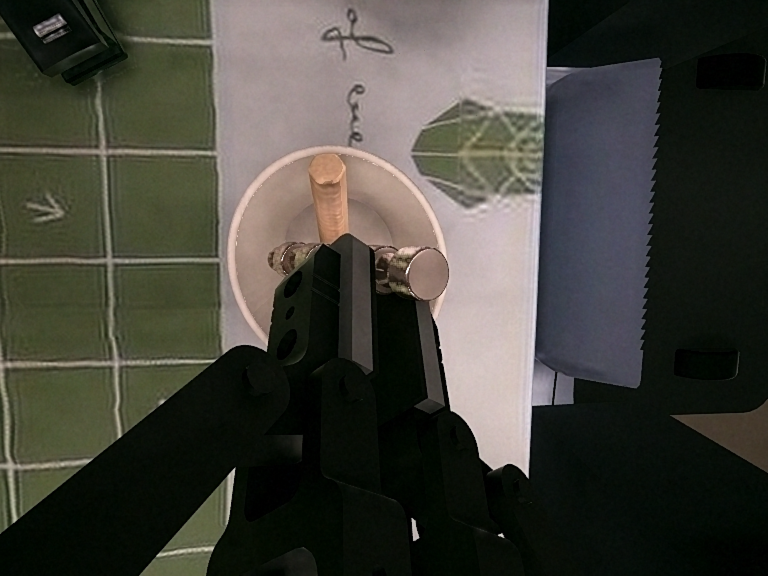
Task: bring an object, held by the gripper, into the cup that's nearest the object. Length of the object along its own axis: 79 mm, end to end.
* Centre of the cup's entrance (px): [337, 266]
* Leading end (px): [278, 259]
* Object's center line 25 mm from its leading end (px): [312, 262]
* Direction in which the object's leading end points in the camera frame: [-0.55, -0.08, 0.83]
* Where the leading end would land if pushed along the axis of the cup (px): [279, 258]
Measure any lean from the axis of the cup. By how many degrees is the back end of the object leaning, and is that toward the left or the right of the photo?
27.6°, toward the right.
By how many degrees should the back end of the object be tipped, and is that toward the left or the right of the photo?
27.6°, toward the left.
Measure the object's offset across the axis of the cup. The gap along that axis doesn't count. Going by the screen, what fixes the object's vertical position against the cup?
Bring it lower
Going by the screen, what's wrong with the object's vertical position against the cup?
It's high
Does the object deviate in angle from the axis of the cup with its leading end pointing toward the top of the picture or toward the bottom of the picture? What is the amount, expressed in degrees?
1.6° down
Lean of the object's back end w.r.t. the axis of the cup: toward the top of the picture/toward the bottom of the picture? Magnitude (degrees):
1.6° up
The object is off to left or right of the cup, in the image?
Left
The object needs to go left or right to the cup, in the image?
Right
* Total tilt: 27.6°
